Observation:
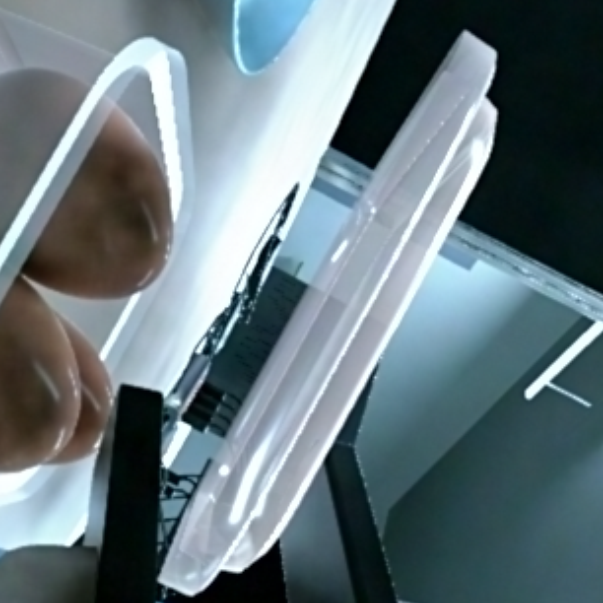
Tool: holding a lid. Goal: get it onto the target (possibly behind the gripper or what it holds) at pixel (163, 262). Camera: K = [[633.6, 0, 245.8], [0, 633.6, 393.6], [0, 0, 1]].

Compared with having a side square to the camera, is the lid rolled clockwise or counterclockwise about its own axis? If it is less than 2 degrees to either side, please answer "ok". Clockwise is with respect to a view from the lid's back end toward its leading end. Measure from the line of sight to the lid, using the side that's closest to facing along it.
Clockwise
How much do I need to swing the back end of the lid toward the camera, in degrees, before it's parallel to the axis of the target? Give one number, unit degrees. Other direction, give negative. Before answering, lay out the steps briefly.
If it were straight, the lid would be seen about 91° from end-on
It's seen about 92° from end-on
Its back end leans 92 - 91 = 1° away from the camera, so its leading end points toward the camera
So: 1
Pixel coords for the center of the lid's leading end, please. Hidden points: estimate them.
[289, 330]
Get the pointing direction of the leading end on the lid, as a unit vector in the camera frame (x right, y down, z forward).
[-0.87, -0.48, -0.02]
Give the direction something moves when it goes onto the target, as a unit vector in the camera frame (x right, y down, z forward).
[-0.89, -0.46, 0.00]
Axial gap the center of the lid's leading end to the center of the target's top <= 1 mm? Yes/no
No
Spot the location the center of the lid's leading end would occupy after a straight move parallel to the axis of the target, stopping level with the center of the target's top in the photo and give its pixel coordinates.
[160, 263]
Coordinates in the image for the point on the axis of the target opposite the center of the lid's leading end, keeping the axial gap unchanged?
[289, 329]
